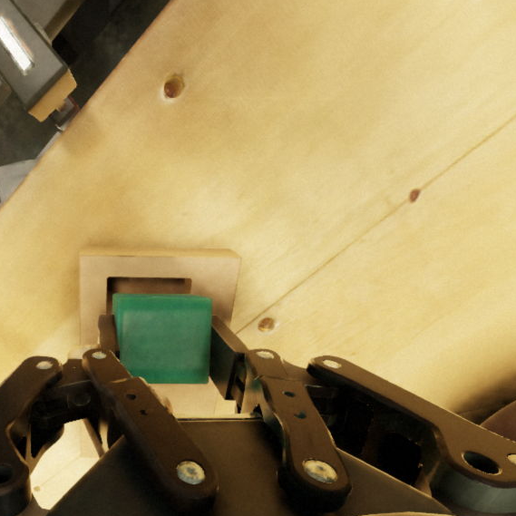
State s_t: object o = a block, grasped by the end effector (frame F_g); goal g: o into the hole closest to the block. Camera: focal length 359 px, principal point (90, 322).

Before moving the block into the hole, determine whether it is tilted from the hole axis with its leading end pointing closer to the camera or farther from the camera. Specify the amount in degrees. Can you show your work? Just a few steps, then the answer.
Leading end at (152, 331)
20 mm back along its center line: (161, 338)
If it were straight, that would be at (157, 351)
The difference has a component of 10.4 px closer to the camera
At about 2.03 px/mm, that's 10.4 / 2.03 = 5.1 mm
Its back end leans asin(5.1 / 20) = 15° that way, so its leading end points farther from the camera
So: 15° farther

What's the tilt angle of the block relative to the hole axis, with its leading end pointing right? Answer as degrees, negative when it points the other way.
-9

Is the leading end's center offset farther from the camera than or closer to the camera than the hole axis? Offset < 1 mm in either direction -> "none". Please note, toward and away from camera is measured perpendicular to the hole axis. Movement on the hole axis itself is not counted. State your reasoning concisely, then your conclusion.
Leading end at (152, 331), hole at (146, 314)
Gap along the axis ≈ 11.1 mm
Pushed straight in, it lands at (149, 322)
Its miss has a component of 8.6 px farther from the camera
Scale that way ≈ 1.78 px/mm
Offset = 8.6 / 1.78 = 4.8 mm
So: Farther
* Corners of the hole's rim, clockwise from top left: (106, 276), (192, 278), (183, 349), (105, 347)
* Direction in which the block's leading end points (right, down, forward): [-0.03, -0.12, 0.99]
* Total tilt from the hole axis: 17°
